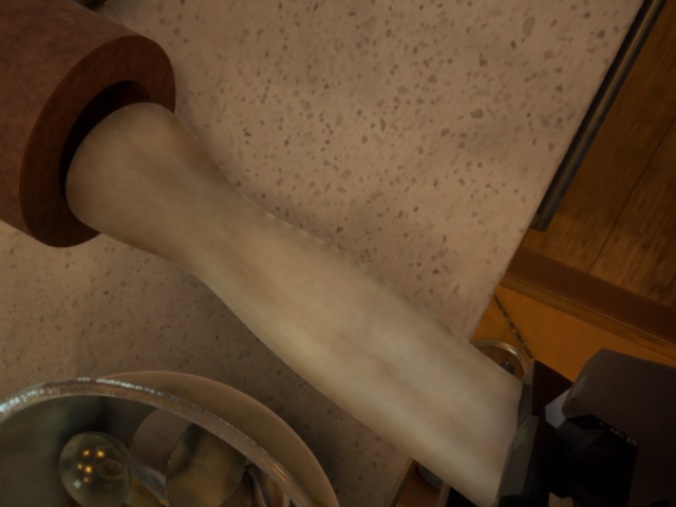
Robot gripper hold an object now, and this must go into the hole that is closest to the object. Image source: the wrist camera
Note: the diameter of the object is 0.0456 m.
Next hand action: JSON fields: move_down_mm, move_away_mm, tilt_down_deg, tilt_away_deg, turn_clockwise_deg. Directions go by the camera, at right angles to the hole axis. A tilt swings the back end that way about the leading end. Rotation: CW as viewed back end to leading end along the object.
{"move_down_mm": -2.5, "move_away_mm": 2.8, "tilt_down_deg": -8, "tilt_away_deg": 8, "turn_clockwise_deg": 0}
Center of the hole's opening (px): (110, 147)
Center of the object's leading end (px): (120, 161)
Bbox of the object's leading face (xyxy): [63, 101, 169, 217]
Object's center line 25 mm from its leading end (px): (175, 202)
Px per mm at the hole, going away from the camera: 1.6
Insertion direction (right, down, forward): [-0.88, -0.46, 0.11]
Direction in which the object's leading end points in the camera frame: [-0.79, -0.56, 0.25]
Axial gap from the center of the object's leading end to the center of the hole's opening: 7.1 mm
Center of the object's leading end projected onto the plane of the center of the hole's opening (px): (102, 152)
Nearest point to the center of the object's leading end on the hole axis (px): (127, 156)
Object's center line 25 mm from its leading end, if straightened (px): (185, 195)
